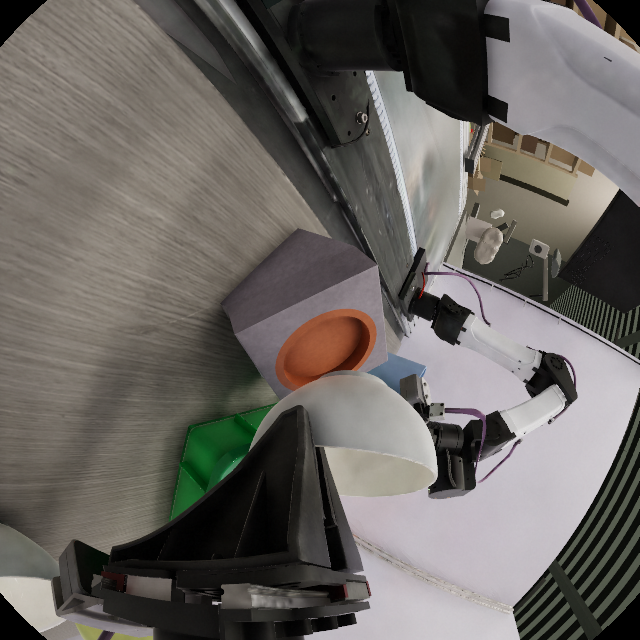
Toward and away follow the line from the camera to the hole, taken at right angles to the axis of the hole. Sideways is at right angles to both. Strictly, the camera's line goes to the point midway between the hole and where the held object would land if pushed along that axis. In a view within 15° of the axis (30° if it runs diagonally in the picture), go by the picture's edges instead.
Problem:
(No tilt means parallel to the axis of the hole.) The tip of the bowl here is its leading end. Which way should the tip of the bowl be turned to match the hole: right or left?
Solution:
Left
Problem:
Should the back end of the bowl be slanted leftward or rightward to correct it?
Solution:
It should be slanted rightward.
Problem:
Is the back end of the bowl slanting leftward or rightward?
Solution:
It slants leftward.
